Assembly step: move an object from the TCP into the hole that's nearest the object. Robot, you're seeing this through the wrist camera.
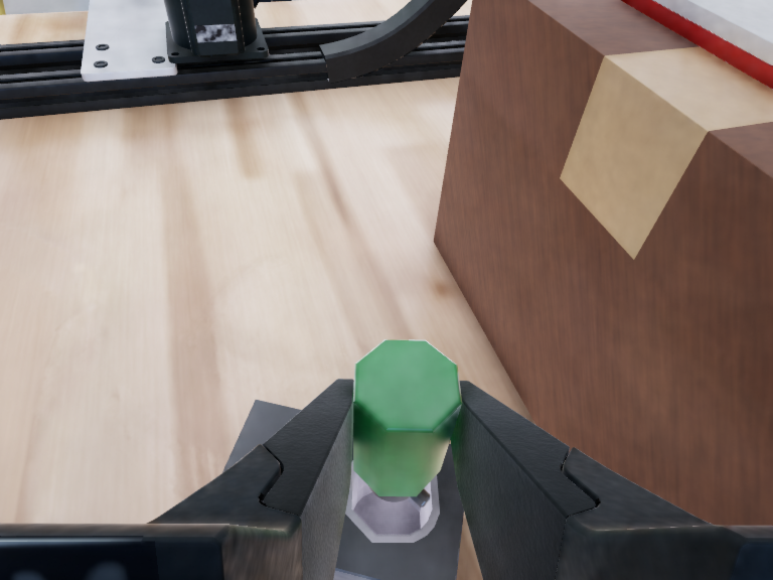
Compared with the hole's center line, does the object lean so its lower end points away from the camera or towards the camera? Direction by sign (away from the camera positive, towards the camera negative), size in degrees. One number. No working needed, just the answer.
1

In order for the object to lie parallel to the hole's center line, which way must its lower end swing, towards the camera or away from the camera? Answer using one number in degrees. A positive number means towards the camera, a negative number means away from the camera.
1

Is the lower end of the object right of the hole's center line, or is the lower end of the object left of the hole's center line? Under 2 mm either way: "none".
none

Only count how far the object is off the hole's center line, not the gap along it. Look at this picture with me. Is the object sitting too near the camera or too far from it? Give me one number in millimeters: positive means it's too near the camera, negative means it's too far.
-1.4 mm

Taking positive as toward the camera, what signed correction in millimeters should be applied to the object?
+1.4 mm
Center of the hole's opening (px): (391, 492)
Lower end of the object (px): (392, 476)
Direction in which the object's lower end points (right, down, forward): [-0.05, 0.66, 0.75]
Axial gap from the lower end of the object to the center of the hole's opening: 6.6 mm
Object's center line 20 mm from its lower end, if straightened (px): (398, 441)
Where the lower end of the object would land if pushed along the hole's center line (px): (391, 486)
